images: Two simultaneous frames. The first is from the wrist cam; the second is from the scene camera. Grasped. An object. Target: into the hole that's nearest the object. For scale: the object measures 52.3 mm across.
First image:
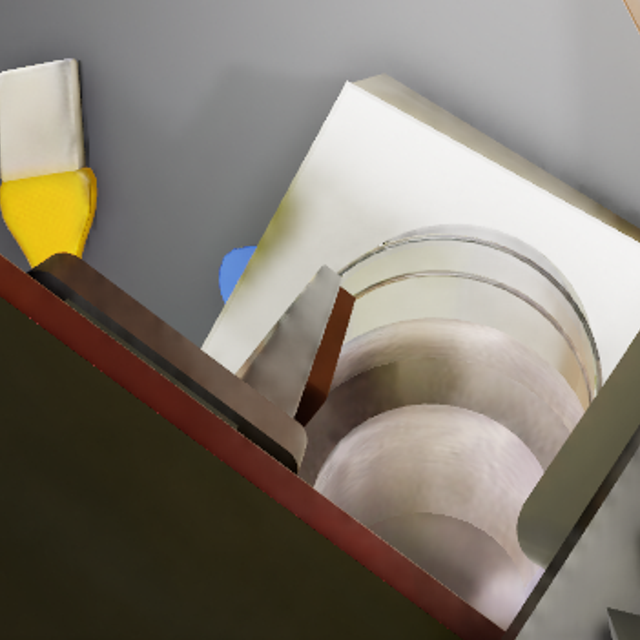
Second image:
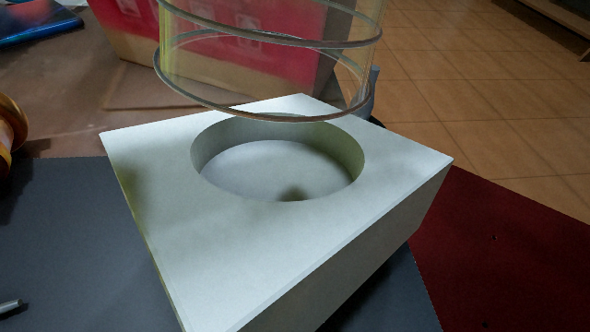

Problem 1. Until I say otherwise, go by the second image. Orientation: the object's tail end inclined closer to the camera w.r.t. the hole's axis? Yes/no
yes
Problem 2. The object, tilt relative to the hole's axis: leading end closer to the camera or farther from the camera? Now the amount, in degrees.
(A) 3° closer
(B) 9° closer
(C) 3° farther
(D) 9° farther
D
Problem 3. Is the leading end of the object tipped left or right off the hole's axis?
left
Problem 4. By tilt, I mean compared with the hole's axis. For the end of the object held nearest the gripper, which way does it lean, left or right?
right
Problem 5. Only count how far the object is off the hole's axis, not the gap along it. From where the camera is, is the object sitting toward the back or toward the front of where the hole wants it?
front
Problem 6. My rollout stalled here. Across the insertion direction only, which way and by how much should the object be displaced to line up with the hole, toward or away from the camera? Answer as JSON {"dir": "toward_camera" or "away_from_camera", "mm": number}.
{"dir": "away_from_camera", "mm": 2.6}
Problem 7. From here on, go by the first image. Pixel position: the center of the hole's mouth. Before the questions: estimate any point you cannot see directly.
[453, 366]
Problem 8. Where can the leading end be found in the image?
[443, 385]
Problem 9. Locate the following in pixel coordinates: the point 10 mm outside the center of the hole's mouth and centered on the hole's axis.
[458, 379]
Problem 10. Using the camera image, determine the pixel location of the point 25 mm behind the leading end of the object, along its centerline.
[438, 448]
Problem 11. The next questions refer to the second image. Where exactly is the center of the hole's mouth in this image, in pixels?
[279, 144]
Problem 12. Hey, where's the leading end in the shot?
[270, 67]
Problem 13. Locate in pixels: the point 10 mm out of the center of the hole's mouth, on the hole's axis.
[281, 114]
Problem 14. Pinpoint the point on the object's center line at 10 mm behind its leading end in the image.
[274, 24]
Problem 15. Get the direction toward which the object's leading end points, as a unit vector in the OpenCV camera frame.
[-0.16, 0.73, 0.67]
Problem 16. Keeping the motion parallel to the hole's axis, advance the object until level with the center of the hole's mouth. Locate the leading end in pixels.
[268, 148]
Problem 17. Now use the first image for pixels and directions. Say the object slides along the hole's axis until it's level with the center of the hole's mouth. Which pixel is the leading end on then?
[433, 355]
